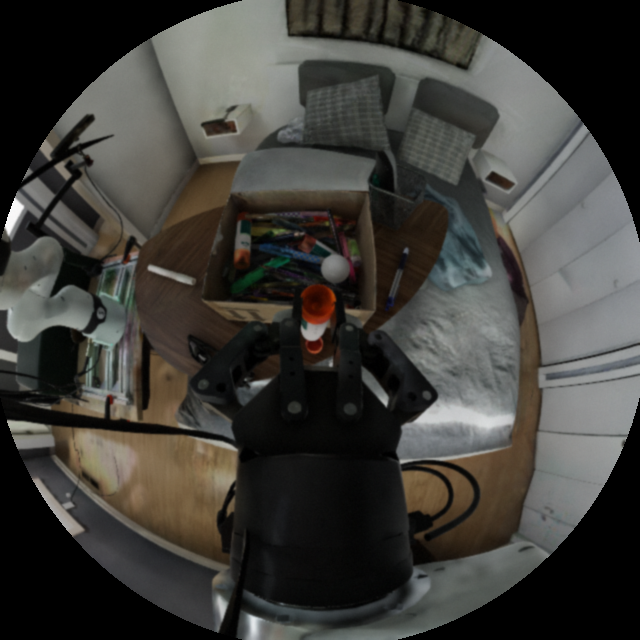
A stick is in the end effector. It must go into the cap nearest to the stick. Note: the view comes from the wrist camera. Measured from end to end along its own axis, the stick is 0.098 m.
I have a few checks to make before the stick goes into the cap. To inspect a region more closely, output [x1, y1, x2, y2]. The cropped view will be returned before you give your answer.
[250, 270, 350, 370]
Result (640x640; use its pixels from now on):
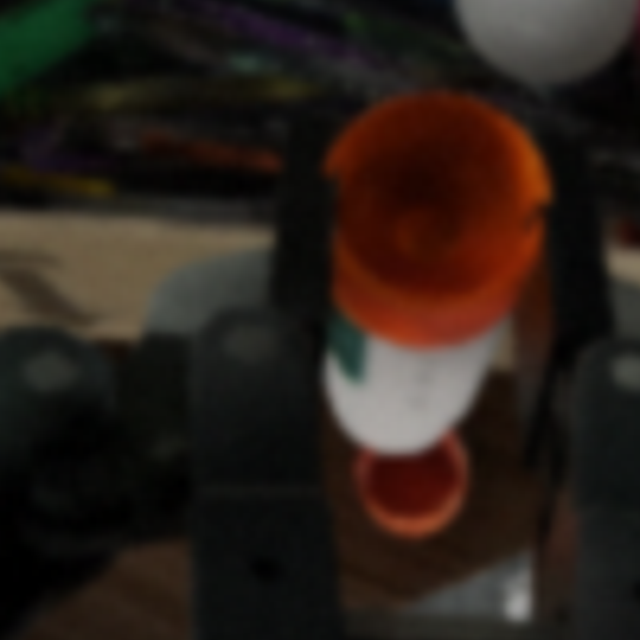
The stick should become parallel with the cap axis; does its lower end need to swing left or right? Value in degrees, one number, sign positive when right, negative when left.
5
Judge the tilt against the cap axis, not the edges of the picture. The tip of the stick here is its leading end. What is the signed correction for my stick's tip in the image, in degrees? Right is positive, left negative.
5°
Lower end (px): (396, 388)
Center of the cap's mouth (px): (410, 467)
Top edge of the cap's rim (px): (410, 417)
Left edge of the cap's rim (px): (359, 467)
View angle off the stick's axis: 13°
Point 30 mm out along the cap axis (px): (406, 445)
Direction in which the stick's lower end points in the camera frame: [-0.08, 0.27, 0.96]
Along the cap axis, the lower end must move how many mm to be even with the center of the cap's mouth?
Hard to tell from nearly end-on: probably 56 to 91 mm. A side view would help.
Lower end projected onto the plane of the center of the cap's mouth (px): (410, 466)
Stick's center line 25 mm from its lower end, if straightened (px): (390, 355)
